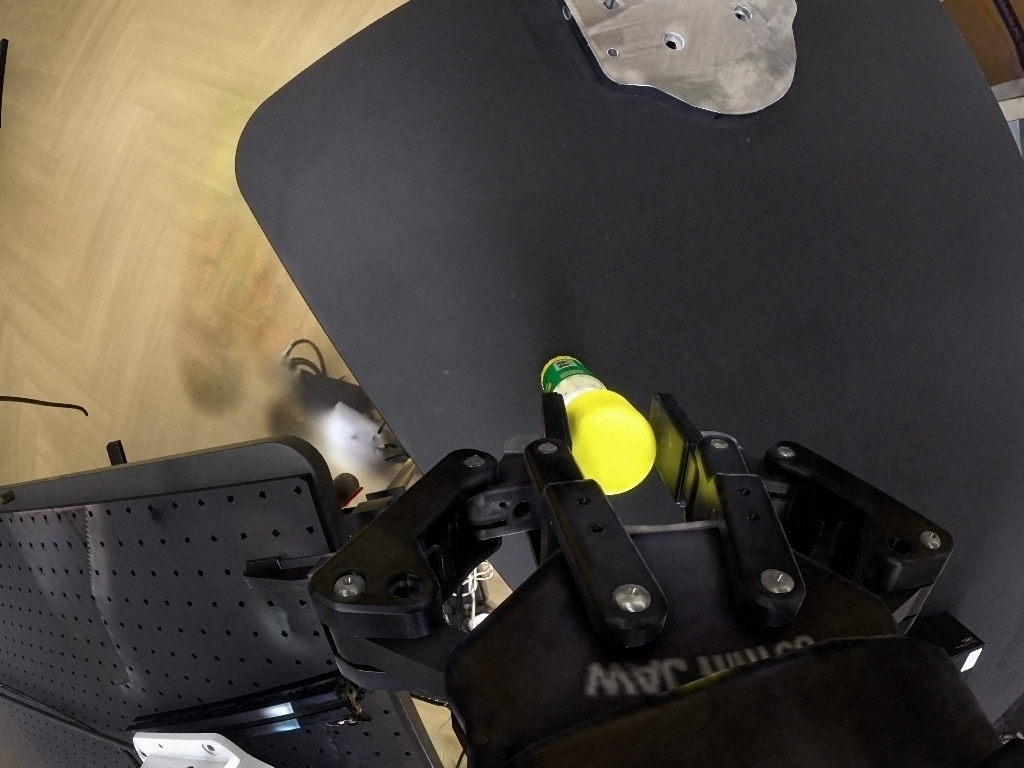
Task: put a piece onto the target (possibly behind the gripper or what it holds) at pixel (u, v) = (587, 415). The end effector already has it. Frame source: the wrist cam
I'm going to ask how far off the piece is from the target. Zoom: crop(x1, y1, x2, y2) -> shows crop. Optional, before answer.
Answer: crop(520, 340, 650, 470)
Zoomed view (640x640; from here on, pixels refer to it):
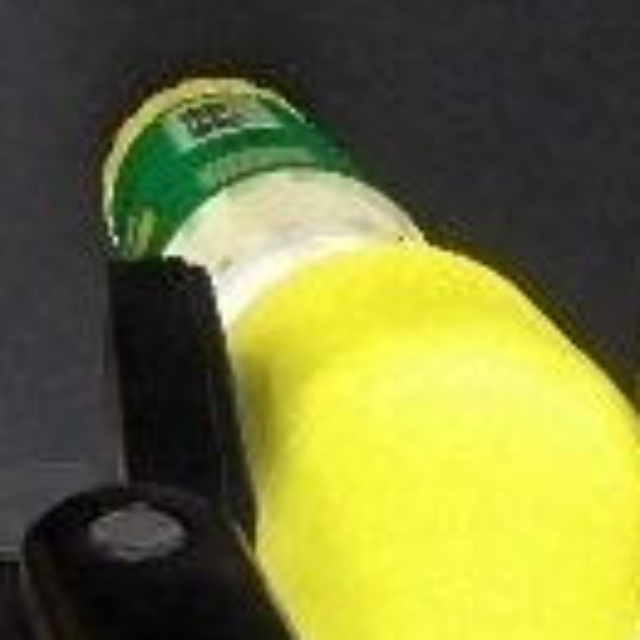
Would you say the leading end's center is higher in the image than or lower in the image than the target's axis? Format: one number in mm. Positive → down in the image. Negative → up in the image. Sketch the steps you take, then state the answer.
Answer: Leading end at (384,439), target at (333,373)
Gap along the axis ≈ 30.3 mm
Pushed straight on, it lands at (329,353)
Its miss has a component of 19.6 px up in the image
Scale that way ≈ 10.91 px/mm
Offset = 19.6 / 10.91 = 1.8 mm
Answer: -1.8
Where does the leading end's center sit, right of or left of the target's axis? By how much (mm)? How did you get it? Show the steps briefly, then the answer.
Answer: Leading end at (384,439), target at (333,373)
Gap along the axis ≈ 30.3 mm
Pushed straight on, it lands at (329,353)
Its miss has a component of 5.1 px left
Scale that way ≈ 11.03 px/mm
Offset = 5.1 / 11.03 = 0.5 mm
Answer: Left, 0.5 mm
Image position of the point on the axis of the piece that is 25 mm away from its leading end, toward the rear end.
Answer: (444,537)
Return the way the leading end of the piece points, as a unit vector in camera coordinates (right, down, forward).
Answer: [0.01, -0.17, 0.98]
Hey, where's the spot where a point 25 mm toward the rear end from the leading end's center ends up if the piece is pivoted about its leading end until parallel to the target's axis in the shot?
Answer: (444,532)
